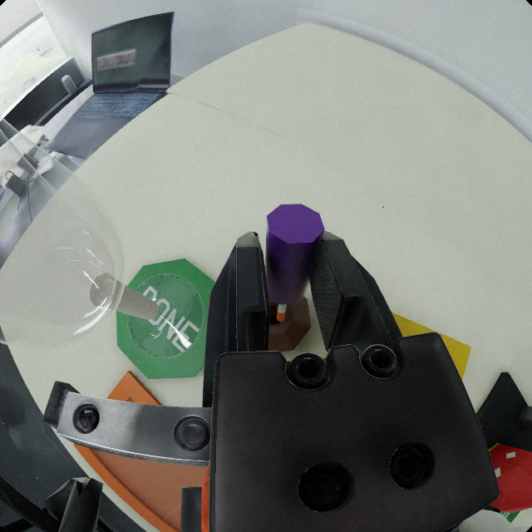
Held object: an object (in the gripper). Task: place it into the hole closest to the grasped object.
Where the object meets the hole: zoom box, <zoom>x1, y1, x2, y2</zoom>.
<zoom>230, 270, 330, 370</zoom>
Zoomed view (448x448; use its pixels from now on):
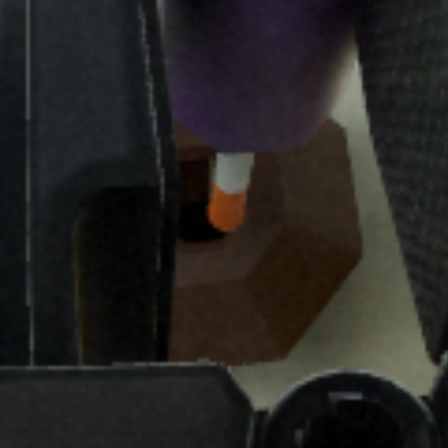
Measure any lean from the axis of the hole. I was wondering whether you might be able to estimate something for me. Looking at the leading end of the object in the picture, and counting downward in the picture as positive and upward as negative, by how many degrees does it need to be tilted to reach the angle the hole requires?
-16°
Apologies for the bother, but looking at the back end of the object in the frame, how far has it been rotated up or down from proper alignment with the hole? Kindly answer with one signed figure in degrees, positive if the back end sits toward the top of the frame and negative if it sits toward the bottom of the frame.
+16°
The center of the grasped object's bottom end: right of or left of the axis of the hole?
right
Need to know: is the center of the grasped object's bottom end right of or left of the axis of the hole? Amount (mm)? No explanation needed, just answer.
right, 3.4 mm
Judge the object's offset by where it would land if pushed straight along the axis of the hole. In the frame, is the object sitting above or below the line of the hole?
Below
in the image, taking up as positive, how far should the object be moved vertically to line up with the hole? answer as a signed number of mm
+3.0 mm
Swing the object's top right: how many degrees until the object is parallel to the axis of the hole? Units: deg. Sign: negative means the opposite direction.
-3
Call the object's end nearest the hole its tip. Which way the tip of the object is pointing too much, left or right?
It points too much to the left.
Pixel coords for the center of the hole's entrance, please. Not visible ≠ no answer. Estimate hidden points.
x=197, y=198
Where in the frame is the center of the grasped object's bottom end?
x=225, y=219
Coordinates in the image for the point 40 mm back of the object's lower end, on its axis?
x=252, y=51
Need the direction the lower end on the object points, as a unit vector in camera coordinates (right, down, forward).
[-0.02, 0.58, 0.81]
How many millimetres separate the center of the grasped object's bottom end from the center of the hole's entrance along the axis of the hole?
Unclear from nearly end-on: probably 0 to 9 mm. A look from the side would help.
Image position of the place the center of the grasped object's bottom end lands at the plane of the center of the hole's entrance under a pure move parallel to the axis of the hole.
x=224, y=221
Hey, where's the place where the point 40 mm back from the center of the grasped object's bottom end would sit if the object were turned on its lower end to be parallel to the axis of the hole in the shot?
x=230, y=162
